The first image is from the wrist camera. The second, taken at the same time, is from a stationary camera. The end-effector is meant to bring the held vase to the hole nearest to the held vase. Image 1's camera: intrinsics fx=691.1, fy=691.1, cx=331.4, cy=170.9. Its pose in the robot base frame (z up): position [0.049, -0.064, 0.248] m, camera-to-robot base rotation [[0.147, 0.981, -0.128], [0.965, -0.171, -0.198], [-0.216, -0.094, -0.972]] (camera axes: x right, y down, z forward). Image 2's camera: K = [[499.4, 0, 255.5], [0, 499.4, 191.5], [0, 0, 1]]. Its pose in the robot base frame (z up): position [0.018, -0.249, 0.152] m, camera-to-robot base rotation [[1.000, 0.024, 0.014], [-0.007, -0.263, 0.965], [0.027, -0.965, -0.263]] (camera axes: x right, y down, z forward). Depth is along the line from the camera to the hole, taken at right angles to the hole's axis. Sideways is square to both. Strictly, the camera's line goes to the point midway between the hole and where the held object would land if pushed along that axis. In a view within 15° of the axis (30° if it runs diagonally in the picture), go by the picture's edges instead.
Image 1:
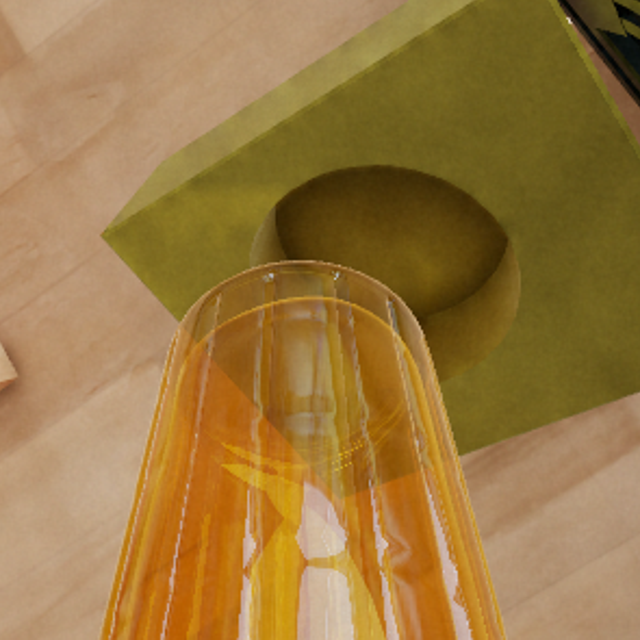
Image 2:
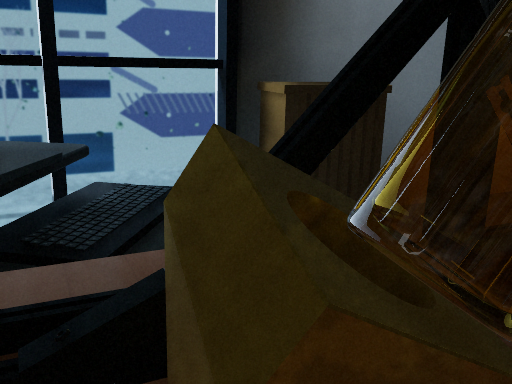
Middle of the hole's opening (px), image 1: [381, 286]
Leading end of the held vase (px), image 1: [299, 361]
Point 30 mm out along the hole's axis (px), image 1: [368, 380]
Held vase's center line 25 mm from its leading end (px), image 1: [300, 446]
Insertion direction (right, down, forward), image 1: [0.14, -0.45, 0.88]
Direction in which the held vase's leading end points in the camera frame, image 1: [-0.06, -0.44, 0.90]
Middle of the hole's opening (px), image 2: [360, 244]
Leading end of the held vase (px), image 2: [423, 281]
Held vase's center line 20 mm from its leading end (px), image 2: [463, 228]
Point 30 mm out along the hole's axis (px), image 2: [415, 174]
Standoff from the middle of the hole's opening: 6.3 mm
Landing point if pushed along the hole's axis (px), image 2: [410, 297]
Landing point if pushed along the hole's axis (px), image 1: [303, 343]
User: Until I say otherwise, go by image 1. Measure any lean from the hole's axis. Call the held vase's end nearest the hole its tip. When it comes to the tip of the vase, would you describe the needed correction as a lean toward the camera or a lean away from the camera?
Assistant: Toward
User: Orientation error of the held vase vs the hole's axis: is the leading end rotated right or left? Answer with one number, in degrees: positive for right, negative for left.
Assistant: -11
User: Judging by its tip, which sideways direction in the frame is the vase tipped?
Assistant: Left
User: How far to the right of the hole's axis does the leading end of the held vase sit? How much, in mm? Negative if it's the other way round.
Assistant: -15.0
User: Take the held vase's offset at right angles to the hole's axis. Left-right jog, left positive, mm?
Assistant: -15.0 mm
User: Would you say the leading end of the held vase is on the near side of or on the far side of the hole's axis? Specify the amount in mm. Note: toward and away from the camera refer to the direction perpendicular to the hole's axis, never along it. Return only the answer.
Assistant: Far side, 21.6 mm
